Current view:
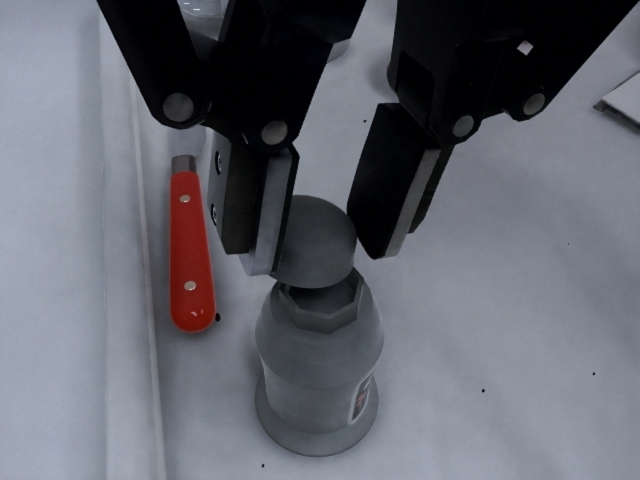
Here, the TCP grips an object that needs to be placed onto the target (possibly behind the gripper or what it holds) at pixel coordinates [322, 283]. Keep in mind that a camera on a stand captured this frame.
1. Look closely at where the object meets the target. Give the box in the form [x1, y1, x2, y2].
[160, 170, 400, 410]
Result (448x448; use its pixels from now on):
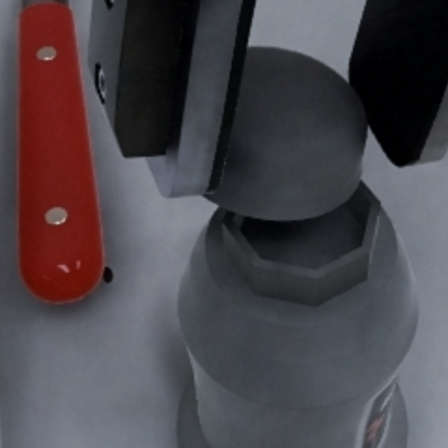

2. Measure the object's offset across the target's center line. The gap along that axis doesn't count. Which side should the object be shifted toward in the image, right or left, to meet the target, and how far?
Right, 5.8 mm

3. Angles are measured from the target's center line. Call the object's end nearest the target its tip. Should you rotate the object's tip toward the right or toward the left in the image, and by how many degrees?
Toward the right, 10°

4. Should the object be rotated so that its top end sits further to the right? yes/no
no

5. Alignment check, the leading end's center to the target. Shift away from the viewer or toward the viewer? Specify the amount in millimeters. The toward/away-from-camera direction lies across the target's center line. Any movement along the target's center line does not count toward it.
7.2 mm toward

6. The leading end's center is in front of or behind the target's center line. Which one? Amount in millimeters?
7.2 mm behind

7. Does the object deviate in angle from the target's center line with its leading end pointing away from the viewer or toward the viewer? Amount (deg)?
7° toward

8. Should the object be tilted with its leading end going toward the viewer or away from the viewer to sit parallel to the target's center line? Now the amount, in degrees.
7° away

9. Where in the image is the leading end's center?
(265, 148)

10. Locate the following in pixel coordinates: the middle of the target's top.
(302, 212)

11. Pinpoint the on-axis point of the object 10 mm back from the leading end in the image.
(278, 97)

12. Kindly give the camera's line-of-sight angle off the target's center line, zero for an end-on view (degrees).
38

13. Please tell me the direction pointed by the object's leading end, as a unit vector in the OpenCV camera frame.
[-0.20, 0.74, 0.64]

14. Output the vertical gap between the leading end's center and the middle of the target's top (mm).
6.1

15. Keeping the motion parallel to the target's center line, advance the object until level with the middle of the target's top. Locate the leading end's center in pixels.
(265, 174)

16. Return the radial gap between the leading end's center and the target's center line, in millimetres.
9.2
